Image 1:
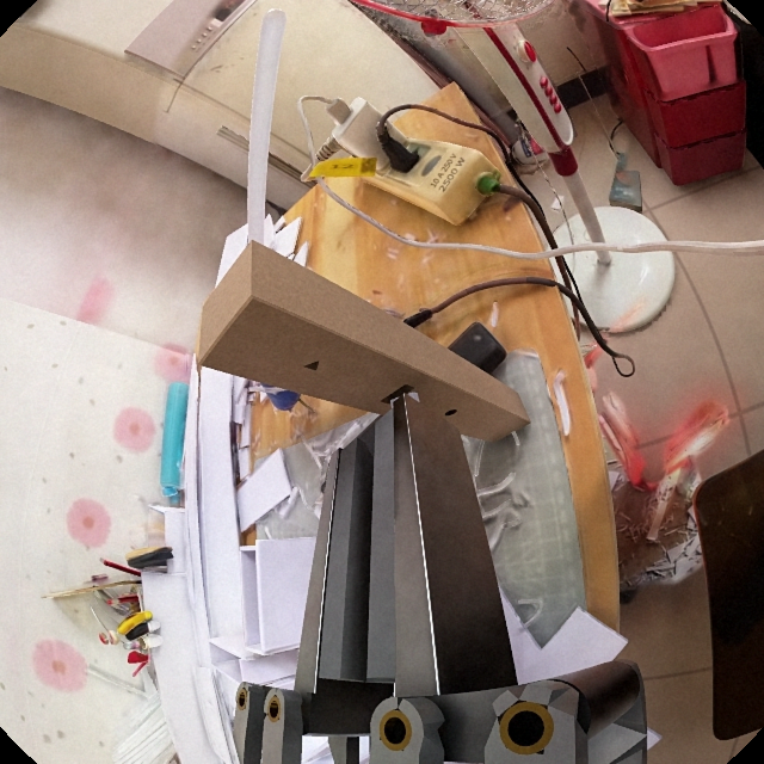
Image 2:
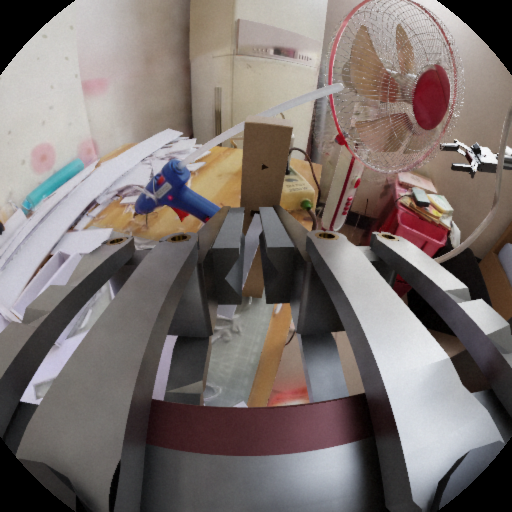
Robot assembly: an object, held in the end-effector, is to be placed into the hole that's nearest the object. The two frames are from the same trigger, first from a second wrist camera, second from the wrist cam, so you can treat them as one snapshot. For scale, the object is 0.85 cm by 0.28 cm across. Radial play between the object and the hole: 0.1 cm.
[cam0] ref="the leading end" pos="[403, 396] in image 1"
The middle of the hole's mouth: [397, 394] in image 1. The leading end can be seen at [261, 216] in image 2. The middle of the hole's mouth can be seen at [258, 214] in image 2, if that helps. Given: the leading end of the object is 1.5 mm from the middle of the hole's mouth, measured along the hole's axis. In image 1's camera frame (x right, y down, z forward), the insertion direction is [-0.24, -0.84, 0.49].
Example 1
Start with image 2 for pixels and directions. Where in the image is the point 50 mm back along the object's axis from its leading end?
[234, 287]
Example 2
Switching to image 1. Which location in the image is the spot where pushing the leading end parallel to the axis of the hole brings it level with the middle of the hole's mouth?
[402, 391]
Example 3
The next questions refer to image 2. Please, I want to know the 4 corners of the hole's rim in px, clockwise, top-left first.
[250, 210], [267, 212], [266, 218], [250, 216]
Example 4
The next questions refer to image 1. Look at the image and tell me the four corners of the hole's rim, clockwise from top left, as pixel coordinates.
[379, 401], [405, 384], [415, 387], [389, 404]
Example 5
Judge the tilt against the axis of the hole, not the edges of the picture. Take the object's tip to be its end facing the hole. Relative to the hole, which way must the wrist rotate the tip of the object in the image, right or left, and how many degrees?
Left, 5 degrees
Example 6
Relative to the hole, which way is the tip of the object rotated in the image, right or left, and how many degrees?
Right, 5 degrees
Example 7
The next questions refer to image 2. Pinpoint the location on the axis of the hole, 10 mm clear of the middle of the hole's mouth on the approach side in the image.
[257, 224]
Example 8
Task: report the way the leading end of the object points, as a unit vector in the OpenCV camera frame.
[0.29, -0.80, 0.52]
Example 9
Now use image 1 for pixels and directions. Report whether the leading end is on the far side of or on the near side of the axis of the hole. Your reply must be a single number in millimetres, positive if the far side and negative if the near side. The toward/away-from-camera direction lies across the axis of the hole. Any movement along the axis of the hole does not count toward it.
-0.8
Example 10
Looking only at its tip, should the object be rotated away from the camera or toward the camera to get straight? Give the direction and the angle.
Away from the camera, 15°
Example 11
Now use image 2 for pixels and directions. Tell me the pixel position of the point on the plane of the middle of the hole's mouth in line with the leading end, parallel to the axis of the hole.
[261, 214]
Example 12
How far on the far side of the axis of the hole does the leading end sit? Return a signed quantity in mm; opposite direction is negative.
0.2
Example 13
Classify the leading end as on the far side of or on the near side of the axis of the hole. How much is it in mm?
far side, 0.2 mm
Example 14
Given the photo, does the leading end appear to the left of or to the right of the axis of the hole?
right
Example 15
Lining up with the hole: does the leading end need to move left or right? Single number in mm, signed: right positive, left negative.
-1.8
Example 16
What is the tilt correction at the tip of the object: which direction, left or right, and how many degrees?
Left, 12°
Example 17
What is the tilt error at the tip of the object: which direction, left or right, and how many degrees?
Right, 12°
